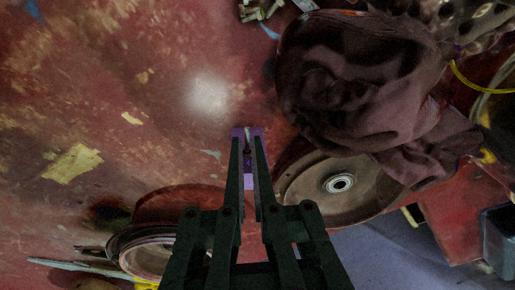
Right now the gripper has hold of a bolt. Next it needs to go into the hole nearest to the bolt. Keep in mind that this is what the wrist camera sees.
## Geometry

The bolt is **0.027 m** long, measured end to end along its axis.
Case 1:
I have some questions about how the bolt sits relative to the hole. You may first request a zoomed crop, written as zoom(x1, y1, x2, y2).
zoom(200, 100, 300, 200)
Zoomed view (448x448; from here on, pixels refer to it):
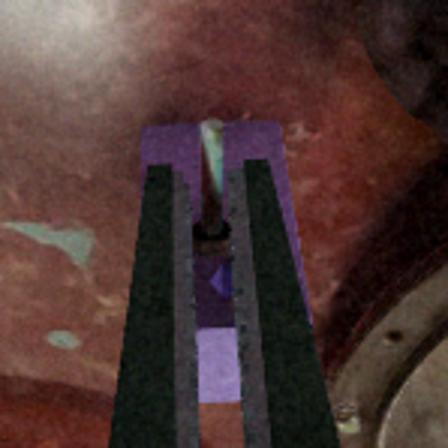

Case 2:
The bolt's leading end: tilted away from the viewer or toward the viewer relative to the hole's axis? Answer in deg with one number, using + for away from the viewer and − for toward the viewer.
-7

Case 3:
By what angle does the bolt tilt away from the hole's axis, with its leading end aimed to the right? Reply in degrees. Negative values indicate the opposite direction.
0

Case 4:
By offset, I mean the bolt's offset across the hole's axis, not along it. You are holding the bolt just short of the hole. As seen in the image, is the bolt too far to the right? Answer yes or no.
No

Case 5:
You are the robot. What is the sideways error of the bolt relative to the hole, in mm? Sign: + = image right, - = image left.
-4.5 mm

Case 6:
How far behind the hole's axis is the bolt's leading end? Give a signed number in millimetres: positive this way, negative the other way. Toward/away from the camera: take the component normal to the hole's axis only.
-5.9

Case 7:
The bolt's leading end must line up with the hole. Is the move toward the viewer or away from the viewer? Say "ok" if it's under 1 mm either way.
away
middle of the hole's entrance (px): [234, 280]
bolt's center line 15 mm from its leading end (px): [209, 180]
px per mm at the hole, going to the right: 4.8
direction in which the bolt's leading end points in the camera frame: [0.00, 0.84, 0.55]
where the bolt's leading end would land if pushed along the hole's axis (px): [213, 301]
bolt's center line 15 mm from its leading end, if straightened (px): [210, 185]
